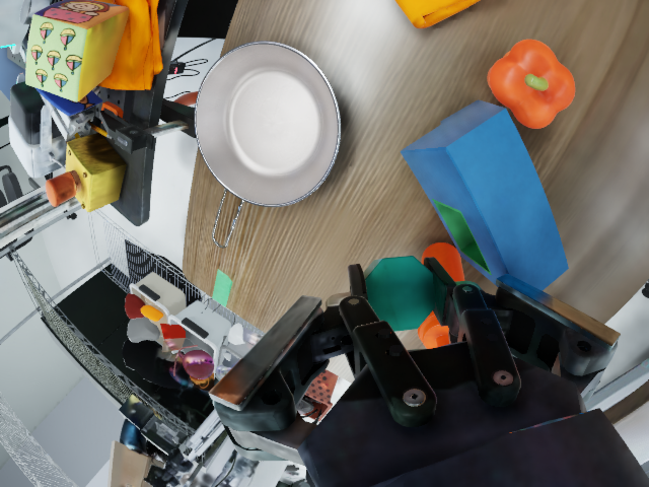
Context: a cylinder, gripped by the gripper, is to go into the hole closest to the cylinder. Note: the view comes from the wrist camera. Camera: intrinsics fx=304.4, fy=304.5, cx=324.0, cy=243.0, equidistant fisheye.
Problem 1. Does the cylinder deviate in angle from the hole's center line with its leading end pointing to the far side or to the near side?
far side
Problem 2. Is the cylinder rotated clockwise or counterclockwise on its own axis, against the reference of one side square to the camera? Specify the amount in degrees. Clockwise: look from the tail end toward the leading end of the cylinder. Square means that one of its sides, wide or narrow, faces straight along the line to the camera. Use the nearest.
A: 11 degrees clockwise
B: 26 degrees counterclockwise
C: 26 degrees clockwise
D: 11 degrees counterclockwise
A
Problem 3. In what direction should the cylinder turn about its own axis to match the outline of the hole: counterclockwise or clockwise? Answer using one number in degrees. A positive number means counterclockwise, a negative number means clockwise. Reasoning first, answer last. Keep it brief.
Across its leading end, its midline runs from [402, 255] to [426, 276]
Matched to the hole, that would run from [404, 255] to [424, 275]
So it's rolled about 16° counterclockwise
=> -16
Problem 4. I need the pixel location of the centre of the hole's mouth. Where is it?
[461, 234]
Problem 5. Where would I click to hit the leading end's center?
[414, 265]
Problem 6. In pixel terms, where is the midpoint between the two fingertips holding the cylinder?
[392, 275]
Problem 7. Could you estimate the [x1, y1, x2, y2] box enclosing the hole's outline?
[434, 201, 489, 272]
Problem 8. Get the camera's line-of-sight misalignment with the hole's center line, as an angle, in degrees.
77 degrees
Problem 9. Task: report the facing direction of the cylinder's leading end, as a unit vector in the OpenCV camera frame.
[0.65, -0.76, 0.03]
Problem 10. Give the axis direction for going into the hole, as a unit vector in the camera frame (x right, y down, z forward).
[0.82, -0.55, -0.17]
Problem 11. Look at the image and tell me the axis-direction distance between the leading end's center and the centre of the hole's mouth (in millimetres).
32.8 mm
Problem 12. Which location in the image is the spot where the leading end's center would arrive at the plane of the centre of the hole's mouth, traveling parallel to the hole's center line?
[461, 233]
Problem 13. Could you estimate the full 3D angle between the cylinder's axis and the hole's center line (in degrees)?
19 degrees
